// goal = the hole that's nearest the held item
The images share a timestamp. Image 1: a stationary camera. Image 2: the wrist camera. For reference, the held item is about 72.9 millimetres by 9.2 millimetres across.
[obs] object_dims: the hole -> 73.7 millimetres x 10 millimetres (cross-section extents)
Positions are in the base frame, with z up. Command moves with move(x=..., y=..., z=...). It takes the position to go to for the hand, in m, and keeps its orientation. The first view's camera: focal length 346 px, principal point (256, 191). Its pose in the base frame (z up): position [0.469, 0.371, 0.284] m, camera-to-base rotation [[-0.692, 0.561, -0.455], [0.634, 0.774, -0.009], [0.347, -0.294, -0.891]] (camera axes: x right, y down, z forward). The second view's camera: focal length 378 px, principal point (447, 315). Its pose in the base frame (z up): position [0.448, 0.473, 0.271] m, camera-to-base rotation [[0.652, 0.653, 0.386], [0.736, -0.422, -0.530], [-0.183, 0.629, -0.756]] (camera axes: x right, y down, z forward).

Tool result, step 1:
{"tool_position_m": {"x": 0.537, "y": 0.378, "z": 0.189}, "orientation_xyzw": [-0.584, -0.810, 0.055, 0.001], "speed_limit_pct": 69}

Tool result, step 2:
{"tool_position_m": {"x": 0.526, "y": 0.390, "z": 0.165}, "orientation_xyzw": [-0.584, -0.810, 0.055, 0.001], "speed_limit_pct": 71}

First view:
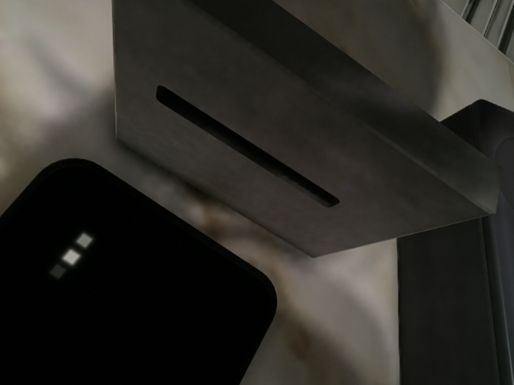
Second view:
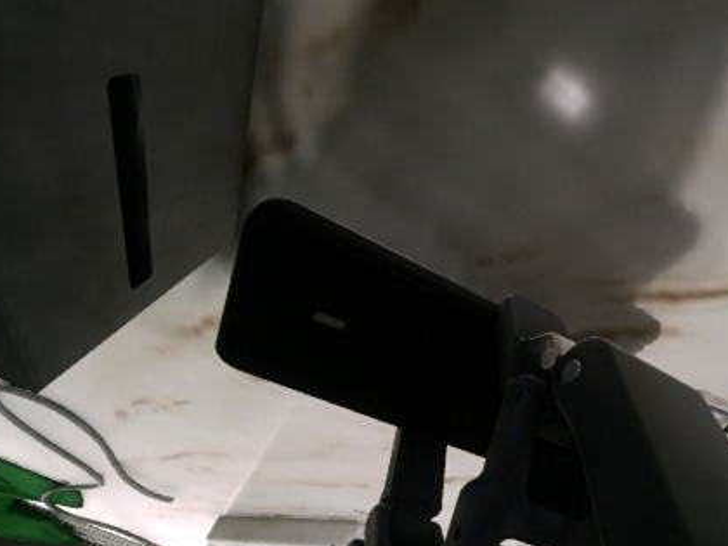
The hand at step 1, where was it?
{"x": 0.537, "y": 0.378, "z": 0.189}
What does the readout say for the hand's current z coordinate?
0.165 m
